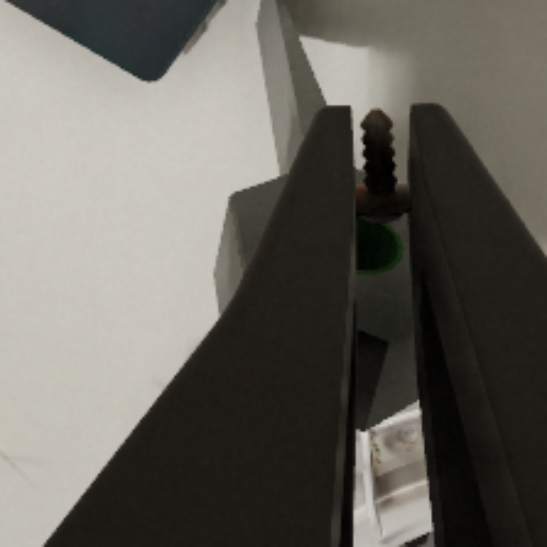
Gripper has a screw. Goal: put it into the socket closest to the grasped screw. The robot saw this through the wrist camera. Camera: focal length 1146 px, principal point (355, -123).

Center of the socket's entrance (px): (356, 240)
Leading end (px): (381, 215)
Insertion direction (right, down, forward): [-0.21, 0.92, 0.34]
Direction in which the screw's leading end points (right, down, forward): [0.06, 0.98, 0.19]
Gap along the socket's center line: 11 mm
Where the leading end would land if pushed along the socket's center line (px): (359, 301)

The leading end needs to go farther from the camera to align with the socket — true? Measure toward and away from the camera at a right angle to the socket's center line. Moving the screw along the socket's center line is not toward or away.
Yes

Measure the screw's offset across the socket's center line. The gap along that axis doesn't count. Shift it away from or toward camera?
Away

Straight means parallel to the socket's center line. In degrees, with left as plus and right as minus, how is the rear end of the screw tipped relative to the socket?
+16°

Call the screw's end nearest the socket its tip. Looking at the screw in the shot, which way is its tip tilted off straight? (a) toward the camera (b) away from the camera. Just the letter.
a

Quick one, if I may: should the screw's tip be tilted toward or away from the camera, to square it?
Away
